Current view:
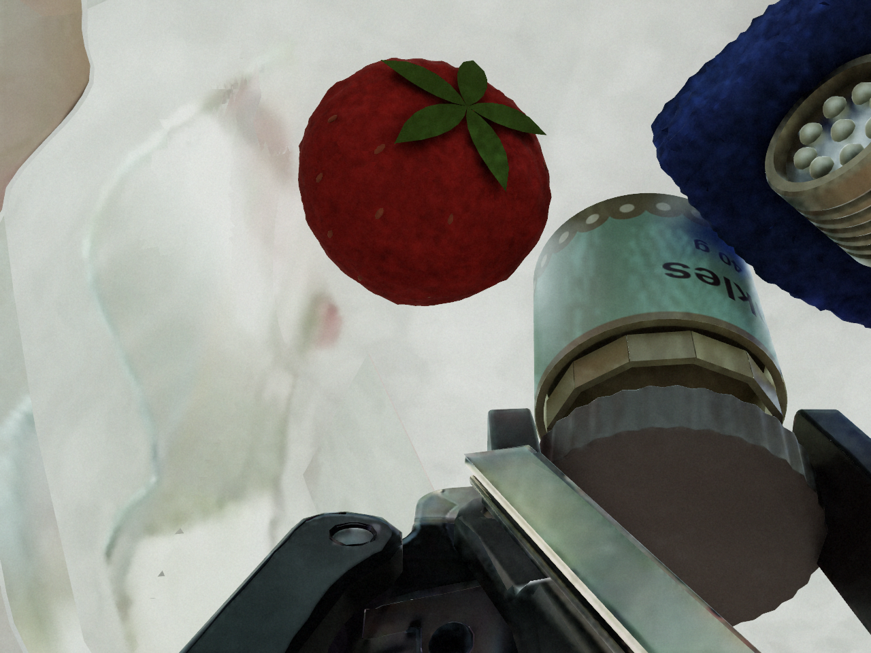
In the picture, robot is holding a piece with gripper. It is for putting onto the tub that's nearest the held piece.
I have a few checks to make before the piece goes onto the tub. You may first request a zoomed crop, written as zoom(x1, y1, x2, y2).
zoom(421, 203, 871, 653)
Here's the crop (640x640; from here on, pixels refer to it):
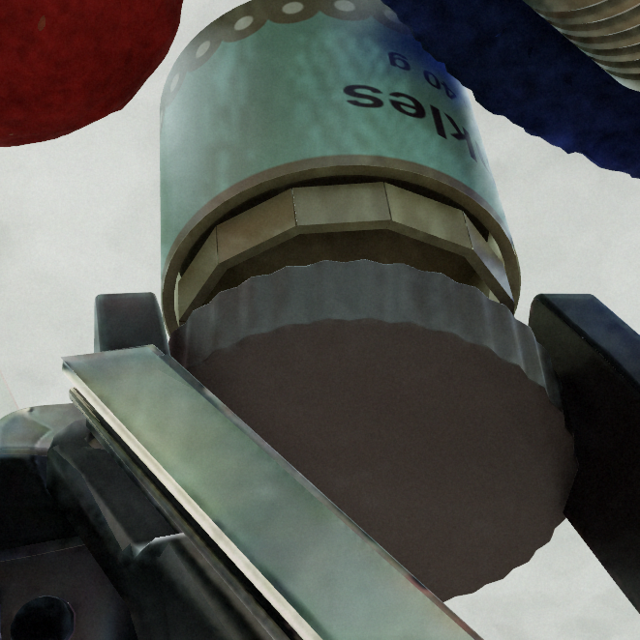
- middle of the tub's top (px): (343, 343)
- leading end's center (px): (348, 416)
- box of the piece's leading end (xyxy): [145, 258, 562, 549]
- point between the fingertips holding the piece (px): (333, 361)
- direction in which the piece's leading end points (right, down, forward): [0.15, -0.58, 0.80]
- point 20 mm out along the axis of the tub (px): (362, 469)
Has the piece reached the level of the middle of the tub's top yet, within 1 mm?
no
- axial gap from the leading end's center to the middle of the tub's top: 13.6 mm
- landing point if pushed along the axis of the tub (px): (336, 334)
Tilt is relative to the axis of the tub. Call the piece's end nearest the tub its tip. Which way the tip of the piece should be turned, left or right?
It should be turned to the left.
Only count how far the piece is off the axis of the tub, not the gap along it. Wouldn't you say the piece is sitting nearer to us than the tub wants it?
Yes
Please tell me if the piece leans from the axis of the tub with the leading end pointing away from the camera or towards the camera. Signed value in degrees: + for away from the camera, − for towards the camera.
5
